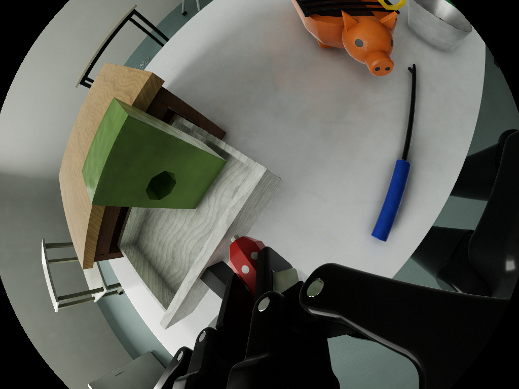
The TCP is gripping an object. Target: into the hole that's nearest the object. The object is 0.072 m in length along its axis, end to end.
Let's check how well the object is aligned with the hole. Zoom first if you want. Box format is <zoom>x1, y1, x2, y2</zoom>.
<zoom>110, 110, 300, 300</zoom>
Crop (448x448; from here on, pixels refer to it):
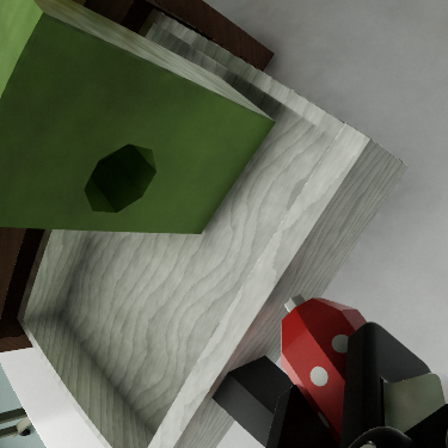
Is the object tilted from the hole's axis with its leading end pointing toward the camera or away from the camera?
Away
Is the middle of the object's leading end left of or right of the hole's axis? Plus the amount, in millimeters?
Right, 12 mm
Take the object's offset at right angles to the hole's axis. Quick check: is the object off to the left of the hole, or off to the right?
It's off to the right.
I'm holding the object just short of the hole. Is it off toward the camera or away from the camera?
It's off away from the camera.
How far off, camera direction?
13 mm too far from the camera.
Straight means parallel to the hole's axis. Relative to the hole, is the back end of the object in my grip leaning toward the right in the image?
No
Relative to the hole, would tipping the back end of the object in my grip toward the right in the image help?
Yes
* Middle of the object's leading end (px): [292, 300]
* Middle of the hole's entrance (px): [121, 180]
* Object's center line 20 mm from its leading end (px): [337, 362]
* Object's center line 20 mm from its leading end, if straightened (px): [350, 353]
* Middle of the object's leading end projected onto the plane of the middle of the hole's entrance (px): [169, 174]
